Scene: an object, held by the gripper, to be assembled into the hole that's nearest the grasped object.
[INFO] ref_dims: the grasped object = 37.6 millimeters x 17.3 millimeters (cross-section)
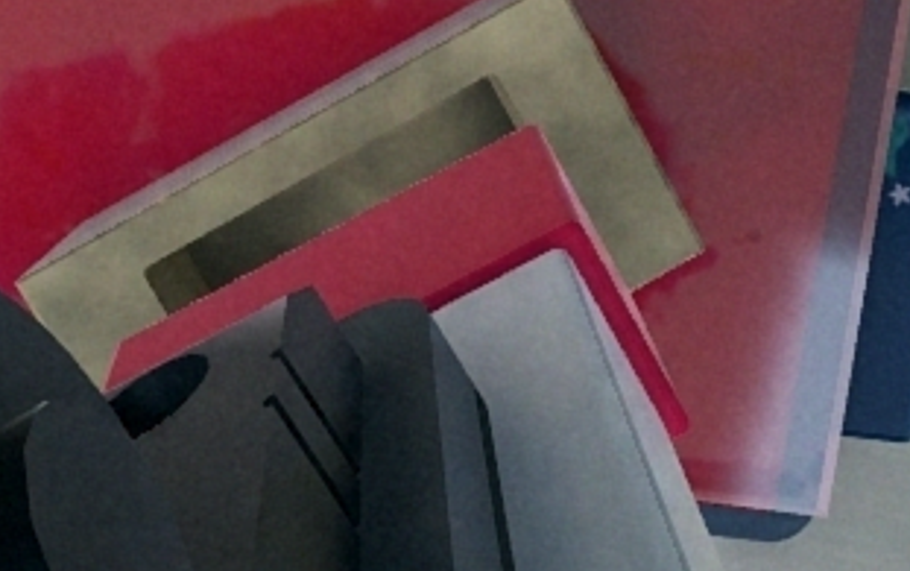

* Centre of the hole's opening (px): (366, 254)
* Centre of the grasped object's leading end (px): (376, 318)
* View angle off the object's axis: 26 deg
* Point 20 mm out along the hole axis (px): (367, 302)
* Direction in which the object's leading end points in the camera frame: [-0.08, -0.28, 0.96]
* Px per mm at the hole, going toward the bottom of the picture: 10.1

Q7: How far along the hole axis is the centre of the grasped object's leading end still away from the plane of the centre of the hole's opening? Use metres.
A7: Unclear when looking along the axis: roughly 0.0190 to 0.0340 m. A side view would help.
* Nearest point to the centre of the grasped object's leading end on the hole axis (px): (367, 317)
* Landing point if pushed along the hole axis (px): (373, 255)

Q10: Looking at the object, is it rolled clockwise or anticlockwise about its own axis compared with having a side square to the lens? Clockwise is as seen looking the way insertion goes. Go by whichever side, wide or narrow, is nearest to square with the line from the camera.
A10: Anticlockwise

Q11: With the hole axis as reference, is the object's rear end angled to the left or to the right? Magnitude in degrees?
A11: Right, 1 deg

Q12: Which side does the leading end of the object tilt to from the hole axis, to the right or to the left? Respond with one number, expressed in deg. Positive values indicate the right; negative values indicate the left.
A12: -1

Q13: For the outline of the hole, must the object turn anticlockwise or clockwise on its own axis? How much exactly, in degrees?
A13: 0 deg

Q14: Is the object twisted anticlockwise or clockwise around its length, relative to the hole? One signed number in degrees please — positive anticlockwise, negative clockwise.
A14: 0

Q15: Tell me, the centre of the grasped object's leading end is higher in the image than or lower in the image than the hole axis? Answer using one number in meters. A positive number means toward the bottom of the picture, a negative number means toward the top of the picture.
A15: +0.0001

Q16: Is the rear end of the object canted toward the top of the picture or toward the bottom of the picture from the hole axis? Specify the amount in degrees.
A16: Down, 12 deg

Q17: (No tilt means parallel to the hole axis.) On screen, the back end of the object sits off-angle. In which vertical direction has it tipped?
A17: Down
